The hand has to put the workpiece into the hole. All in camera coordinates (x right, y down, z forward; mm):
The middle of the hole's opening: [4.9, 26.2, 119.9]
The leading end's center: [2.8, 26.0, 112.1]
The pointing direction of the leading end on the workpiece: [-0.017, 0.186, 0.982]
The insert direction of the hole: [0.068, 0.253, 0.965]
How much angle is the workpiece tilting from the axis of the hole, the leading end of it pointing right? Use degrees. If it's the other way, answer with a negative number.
-5
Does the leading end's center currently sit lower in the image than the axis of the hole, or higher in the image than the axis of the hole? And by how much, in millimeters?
lower, 2 mm
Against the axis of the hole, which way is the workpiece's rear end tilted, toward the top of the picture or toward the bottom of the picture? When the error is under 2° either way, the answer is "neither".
down
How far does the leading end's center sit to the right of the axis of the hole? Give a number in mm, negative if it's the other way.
-2
